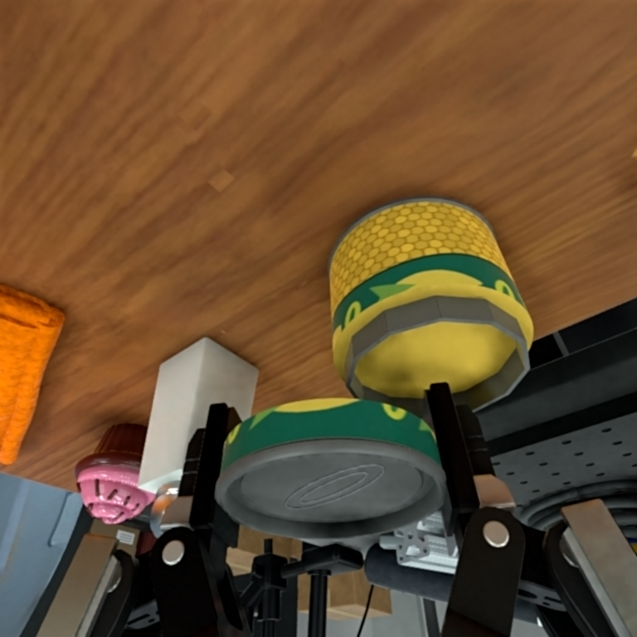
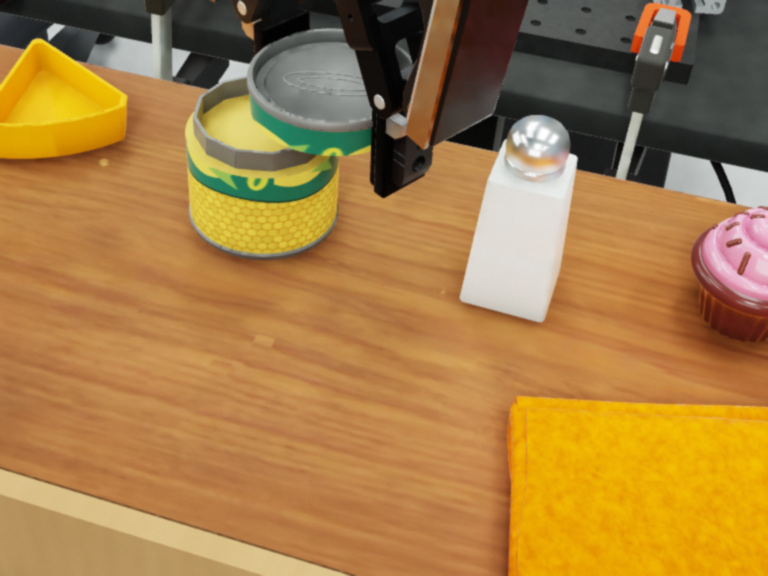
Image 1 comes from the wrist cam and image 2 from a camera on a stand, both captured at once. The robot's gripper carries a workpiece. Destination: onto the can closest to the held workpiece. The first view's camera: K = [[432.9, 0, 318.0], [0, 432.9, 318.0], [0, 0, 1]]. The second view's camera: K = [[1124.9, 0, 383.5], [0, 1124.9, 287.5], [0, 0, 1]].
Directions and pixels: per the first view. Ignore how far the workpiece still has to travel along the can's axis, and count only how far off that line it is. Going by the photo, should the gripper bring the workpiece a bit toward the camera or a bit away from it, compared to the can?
A bit toward the camera, 6.1 mm.
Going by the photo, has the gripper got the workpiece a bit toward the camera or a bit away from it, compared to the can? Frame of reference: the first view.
A bit away from the camera, 6.1 mm.
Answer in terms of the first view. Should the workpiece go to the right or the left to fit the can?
It should go to the right.
